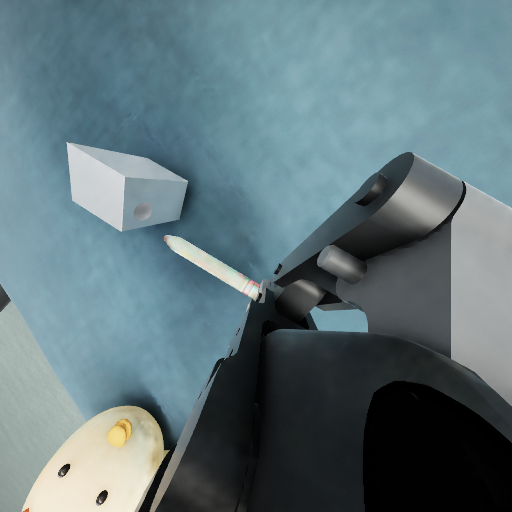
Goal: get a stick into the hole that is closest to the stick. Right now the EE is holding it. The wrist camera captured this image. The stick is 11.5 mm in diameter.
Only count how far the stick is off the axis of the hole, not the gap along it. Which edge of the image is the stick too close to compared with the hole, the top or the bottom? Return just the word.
bottom

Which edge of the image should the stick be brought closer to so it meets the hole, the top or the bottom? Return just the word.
top

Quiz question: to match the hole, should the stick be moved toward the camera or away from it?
Toward it

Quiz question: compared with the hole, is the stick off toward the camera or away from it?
Away from it

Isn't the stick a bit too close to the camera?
No
